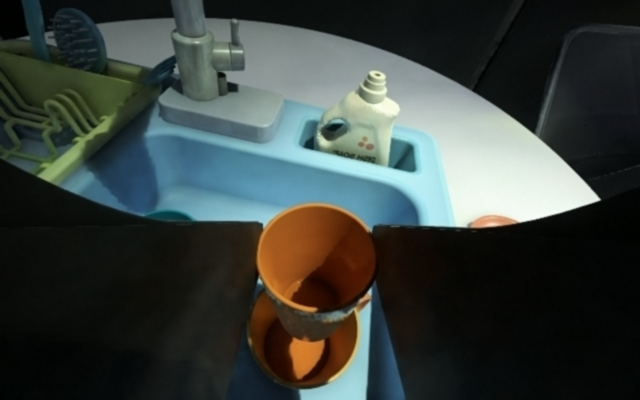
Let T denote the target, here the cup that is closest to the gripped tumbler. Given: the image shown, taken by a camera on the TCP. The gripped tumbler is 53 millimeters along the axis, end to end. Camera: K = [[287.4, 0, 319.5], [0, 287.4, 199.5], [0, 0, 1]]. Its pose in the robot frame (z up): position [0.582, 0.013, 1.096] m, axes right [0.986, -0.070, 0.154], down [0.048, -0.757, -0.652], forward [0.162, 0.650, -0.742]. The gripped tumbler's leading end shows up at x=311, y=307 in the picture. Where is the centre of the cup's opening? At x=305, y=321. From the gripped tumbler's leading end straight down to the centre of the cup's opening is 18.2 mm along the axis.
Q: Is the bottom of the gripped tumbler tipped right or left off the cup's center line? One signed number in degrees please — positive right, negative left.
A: +4

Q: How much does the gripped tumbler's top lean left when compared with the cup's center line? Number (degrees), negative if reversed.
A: +4

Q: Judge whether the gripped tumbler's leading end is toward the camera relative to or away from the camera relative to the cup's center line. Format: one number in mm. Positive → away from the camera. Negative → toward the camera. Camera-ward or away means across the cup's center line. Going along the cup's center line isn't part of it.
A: +0.6

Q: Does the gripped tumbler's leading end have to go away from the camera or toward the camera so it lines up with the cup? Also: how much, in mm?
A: toward, 0.6 mm

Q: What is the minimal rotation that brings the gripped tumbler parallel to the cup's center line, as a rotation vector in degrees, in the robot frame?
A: [0, 5, 0]

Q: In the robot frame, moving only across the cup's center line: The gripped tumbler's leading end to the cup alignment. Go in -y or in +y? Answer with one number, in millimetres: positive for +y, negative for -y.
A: -0.4

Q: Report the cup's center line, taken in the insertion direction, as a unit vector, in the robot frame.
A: [0.00, 0.00, -1.00]

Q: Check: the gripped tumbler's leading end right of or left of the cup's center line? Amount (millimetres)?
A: right, 0.5 mm

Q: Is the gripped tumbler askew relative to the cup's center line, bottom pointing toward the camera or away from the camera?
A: away

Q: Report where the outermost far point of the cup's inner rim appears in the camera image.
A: x=321, y=275

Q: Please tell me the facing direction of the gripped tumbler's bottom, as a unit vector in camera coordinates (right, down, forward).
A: [-0.07, 0.65, 0.76]

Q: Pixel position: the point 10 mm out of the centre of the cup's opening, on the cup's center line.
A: x=307, y=315

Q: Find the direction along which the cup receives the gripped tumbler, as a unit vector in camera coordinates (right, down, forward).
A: [-0.15, 0.65, 0.74]

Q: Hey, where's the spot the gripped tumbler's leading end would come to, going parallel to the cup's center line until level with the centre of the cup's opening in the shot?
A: x=306, y=321
